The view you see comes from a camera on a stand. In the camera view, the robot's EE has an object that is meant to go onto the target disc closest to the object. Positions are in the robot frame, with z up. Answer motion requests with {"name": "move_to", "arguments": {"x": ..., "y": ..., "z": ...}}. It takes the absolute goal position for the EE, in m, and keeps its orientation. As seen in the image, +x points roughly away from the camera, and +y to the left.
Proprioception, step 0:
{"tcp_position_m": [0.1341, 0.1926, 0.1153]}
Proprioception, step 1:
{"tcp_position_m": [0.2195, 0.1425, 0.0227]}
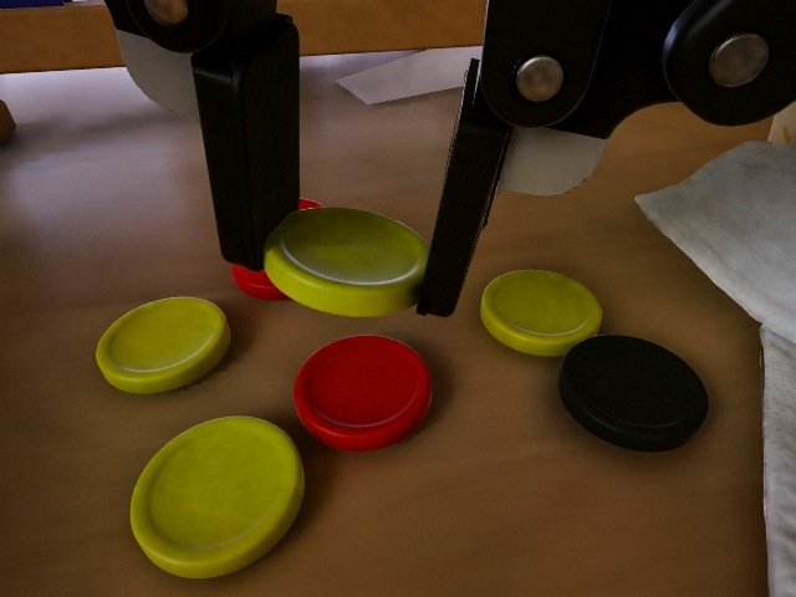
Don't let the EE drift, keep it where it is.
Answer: {"name": "move_to", "arguments": {"x": 0.2195, "y": 0.1425, "z": 0.0227}}

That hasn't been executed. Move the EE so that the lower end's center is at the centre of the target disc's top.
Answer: {"name": "move_to", "arguments": {"x": 0.2196, "y": 0.1417, "z": -0.0085}}
